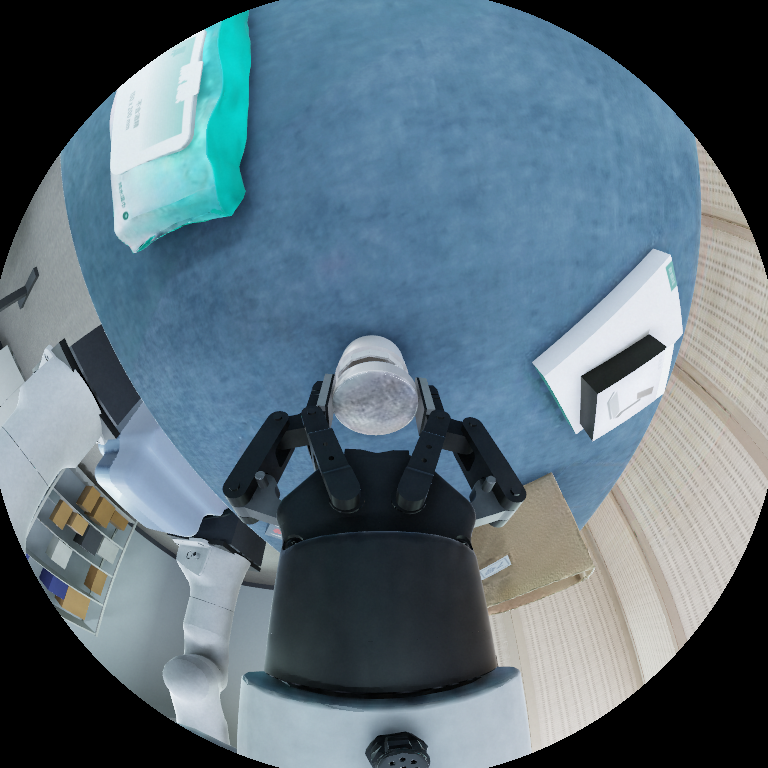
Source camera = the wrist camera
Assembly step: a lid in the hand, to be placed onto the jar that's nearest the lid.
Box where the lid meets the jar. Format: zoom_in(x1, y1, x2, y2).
zoom_in(280, 300, 440, 460)
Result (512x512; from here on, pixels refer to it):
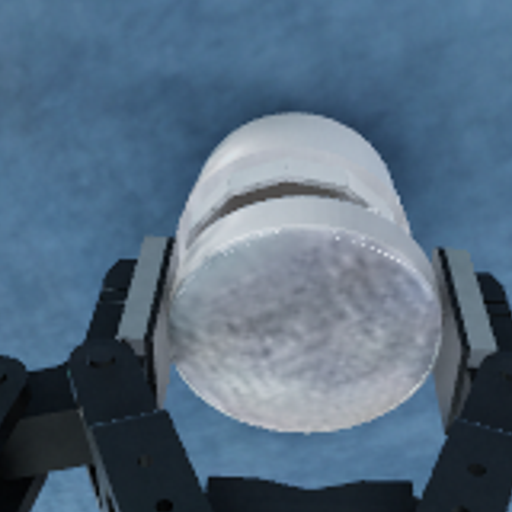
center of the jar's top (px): (292, 274)
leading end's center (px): (304, 305)
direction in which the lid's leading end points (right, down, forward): [-0.02, -0.62, 0.78]
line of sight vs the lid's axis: 41°
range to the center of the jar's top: 19.5 cm
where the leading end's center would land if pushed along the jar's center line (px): (304, 273)
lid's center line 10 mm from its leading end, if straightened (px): (304, 335)
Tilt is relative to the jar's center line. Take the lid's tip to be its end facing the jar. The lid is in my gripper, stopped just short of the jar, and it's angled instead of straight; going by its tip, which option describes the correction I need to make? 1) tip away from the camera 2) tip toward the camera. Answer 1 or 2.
1
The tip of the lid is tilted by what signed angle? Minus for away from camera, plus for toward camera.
+4°
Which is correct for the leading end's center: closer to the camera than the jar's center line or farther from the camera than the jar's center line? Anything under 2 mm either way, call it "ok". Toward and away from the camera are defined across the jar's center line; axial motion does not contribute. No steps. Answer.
ok
